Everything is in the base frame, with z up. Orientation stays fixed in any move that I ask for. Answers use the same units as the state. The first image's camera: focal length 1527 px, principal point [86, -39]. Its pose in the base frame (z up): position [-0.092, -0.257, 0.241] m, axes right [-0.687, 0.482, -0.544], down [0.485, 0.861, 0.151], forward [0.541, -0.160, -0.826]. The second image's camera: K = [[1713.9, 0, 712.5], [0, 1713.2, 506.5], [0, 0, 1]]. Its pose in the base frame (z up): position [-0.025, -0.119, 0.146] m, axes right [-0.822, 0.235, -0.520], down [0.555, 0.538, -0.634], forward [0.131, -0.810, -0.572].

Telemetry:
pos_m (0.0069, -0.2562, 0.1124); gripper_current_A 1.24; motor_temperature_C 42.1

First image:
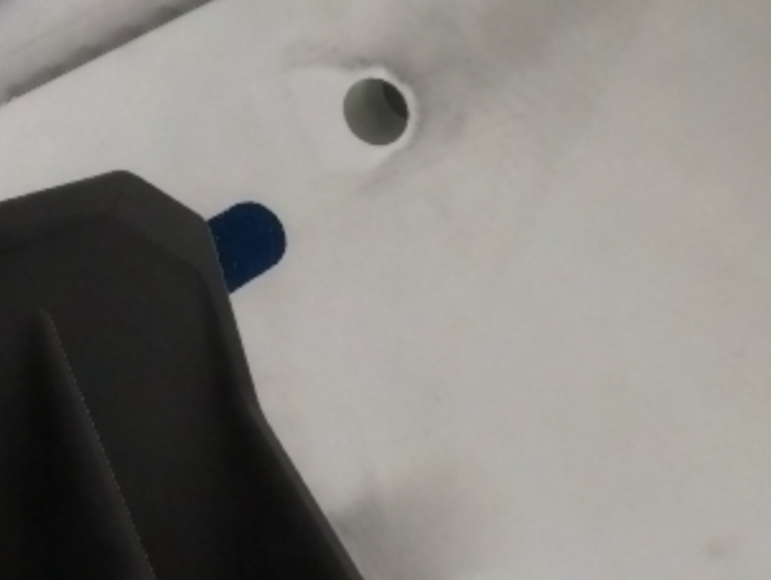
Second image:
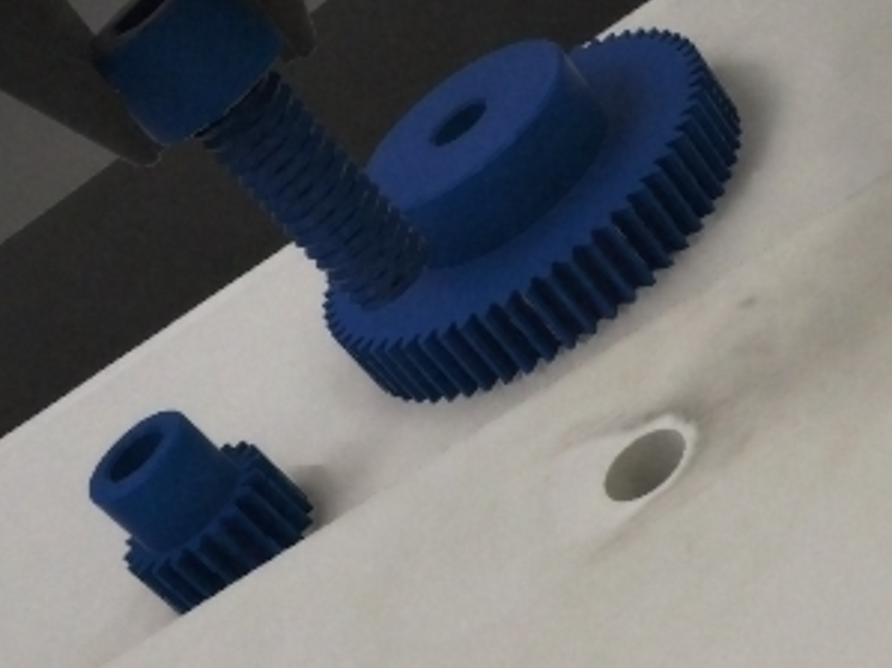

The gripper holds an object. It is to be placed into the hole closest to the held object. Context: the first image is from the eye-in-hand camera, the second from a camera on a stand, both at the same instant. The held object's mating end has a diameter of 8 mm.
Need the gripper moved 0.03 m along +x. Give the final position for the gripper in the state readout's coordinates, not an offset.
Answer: (0.0369, -0.2562, 0.1124)
